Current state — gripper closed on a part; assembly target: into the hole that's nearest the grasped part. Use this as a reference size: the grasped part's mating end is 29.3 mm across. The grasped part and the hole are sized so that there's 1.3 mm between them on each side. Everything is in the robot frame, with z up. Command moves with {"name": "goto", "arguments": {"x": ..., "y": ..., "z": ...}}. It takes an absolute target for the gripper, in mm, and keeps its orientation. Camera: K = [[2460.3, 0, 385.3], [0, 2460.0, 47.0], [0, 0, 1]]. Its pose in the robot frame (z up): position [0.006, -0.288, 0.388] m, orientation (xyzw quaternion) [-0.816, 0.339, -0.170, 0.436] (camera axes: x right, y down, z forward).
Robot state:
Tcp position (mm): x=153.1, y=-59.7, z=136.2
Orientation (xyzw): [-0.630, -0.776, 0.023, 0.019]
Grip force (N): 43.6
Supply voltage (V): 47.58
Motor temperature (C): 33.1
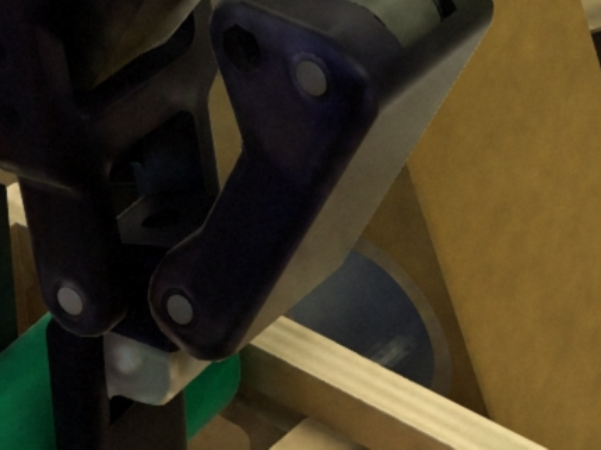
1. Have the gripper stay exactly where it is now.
{"name": "goto", "arguments": {"x": 153.1, "y": -59.7, "z": 136.2}}
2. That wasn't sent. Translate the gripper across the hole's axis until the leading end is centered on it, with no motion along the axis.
{"name": "goto", "arguments": {"x": 154.5, "y": -70.4, "z": 120.1}}
